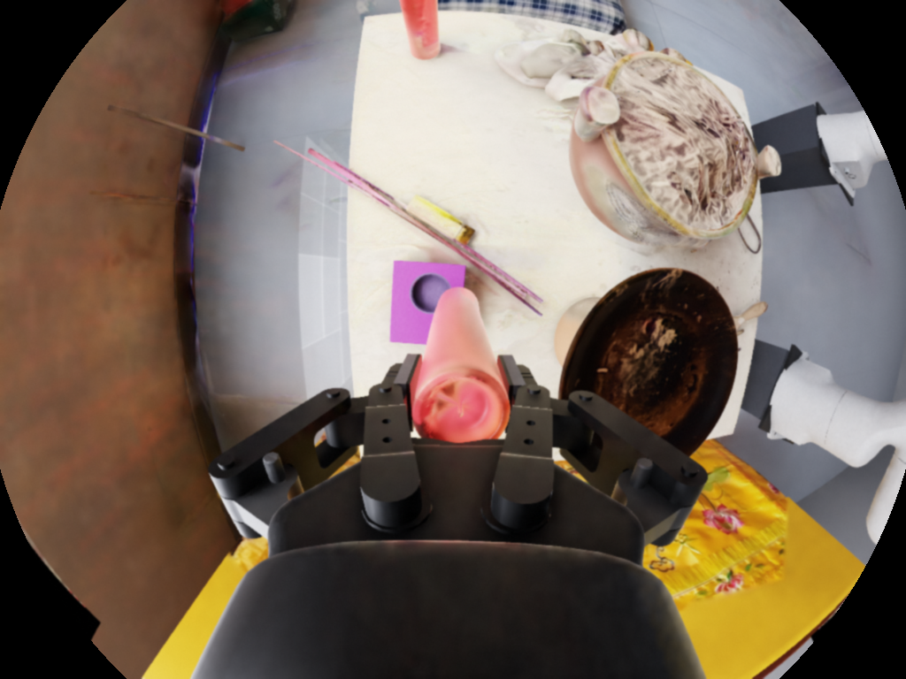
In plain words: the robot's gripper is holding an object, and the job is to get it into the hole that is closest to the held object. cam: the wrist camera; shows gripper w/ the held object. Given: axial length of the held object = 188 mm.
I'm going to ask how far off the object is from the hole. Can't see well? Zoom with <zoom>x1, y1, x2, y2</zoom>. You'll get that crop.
<zoom>410, 220, 560, 370</zoom>
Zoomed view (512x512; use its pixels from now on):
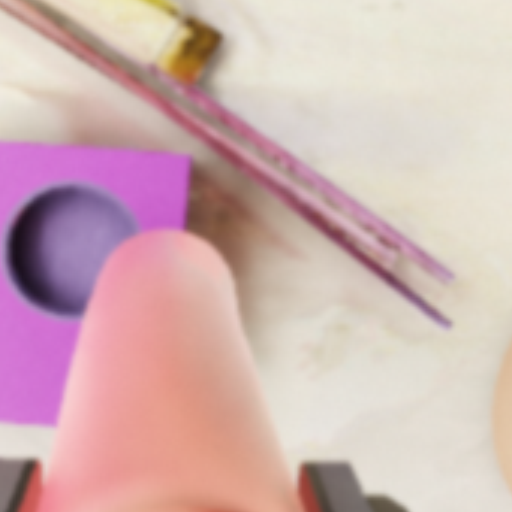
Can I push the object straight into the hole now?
Not yet. Tilt the object's back end 5 deg toward the top of the picture, pivoting on its leading end. Shift the object 26.8 mm left and 10.1 mm toward the top of the picture. Then slide it straight in.
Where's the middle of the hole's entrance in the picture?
(71, 251)
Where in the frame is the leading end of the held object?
(165, 295)
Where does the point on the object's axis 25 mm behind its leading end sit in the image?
(167, 316)
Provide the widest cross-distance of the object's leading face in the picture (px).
138 px
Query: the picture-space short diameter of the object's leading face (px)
132 px
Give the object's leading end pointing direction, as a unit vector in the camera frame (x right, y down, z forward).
[0.00, -0.30, 0.95]
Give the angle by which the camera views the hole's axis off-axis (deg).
6 deg
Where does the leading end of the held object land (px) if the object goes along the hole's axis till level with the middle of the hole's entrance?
(164, 286)
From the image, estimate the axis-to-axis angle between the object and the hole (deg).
5 deg
